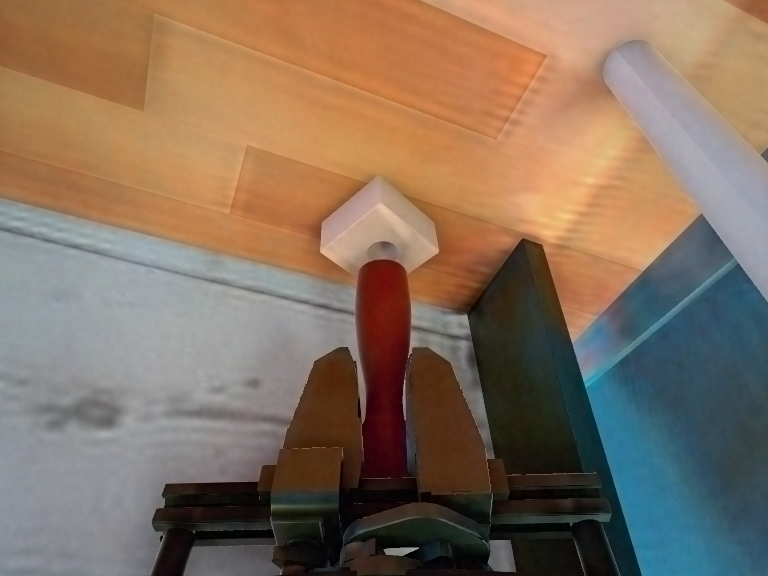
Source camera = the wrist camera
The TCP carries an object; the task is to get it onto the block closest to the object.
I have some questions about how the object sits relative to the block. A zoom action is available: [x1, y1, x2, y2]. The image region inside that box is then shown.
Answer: [240, 120, 580, 460]
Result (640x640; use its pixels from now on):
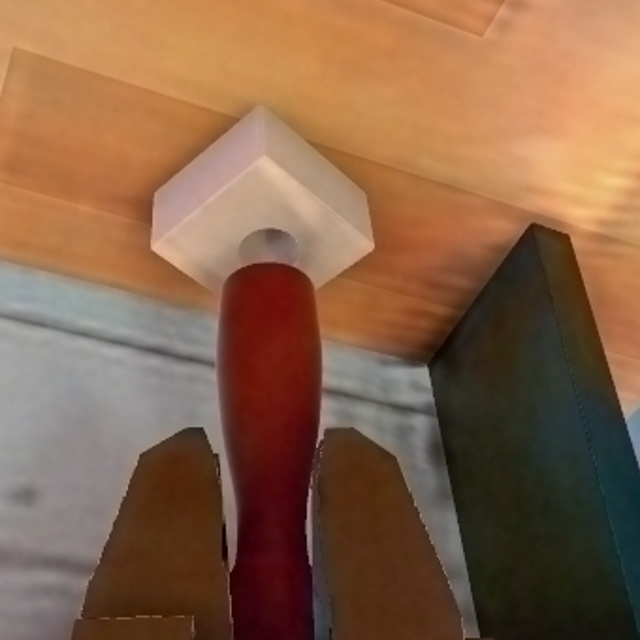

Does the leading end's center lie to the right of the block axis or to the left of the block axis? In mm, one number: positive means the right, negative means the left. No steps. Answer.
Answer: 0.4

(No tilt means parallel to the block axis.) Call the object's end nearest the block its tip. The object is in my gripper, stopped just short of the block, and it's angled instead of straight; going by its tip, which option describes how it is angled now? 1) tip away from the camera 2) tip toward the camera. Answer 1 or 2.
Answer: 2

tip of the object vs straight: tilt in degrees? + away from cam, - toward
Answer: -7°

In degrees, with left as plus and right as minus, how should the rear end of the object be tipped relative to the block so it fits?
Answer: -2°

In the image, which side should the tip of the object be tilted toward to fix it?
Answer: Left

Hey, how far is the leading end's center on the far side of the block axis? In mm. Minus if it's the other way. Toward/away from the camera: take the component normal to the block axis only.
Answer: 4.4

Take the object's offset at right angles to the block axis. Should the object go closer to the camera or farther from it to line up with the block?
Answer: Closer
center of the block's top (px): (263, 249)
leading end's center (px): (268, 291)
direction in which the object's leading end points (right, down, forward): [-0.01, -0.79, 0.62]
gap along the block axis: 6.6 mm
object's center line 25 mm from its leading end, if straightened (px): (273, 396)
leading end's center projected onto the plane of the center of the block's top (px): (266, 267)
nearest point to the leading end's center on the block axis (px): (264, 273)
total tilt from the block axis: 7°
